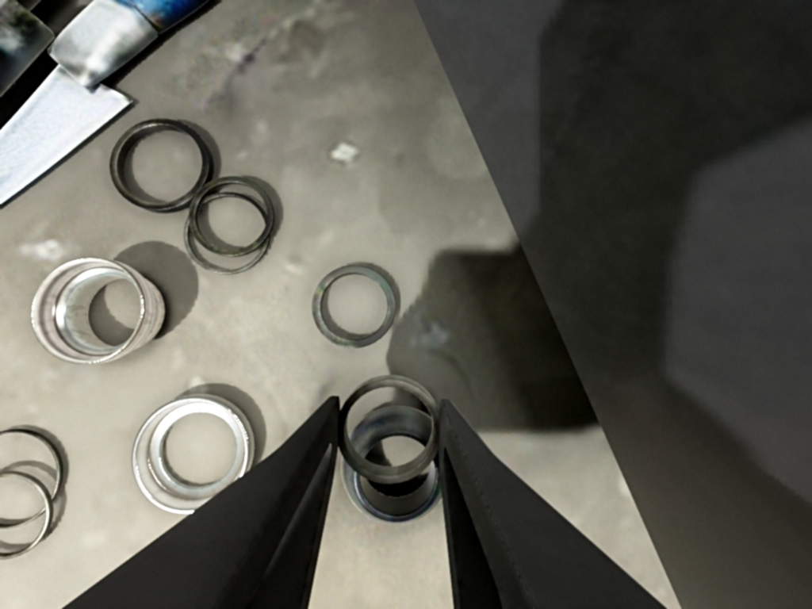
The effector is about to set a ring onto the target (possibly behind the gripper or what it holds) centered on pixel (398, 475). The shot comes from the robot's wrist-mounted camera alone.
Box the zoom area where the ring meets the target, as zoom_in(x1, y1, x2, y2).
zoom_in(220, 269, 560, 609)
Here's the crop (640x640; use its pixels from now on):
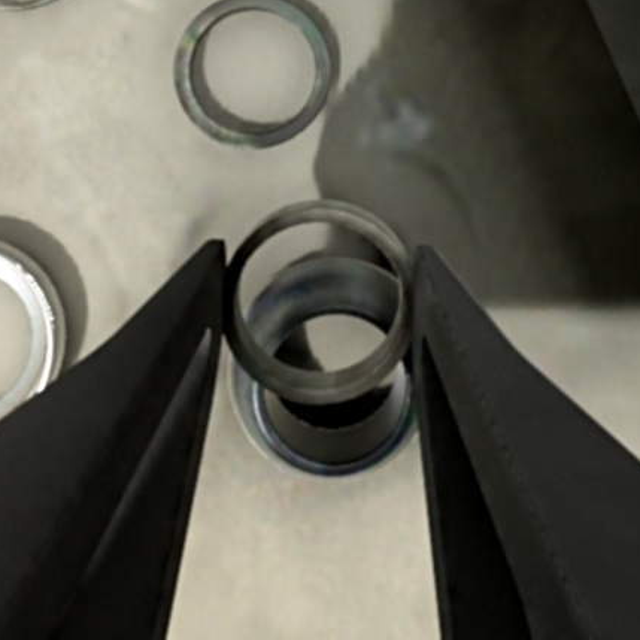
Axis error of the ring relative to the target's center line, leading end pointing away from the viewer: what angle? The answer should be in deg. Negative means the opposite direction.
-7
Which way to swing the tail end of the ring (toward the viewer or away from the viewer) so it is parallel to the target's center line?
Toward
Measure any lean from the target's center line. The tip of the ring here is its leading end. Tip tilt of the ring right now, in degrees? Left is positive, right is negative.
-2°
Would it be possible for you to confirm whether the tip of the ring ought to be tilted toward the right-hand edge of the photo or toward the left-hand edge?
It ought to be tilted toward the left-hand edge.
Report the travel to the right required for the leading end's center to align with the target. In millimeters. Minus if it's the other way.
2.2
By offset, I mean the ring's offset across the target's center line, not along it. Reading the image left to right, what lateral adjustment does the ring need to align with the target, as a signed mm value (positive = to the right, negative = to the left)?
+2.2 mm
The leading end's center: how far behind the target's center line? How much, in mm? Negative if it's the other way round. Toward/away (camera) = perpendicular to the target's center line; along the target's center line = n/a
-24.8
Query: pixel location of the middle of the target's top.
(335, 389)
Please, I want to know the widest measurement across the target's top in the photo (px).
182 px
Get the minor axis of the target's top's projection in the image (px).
172 px
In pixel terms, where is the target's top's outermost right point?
(422, 382)
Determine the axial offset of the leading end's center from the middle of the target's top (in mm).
17.2 mm
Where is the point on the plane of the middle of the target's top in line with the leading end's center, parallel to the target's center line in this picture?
(319, 269)
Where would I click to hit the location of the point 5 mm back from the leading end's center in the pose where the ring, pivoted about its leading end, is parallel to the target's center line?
(320, 301)
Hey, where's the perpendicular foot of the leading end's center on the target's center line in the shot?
(338, 431)
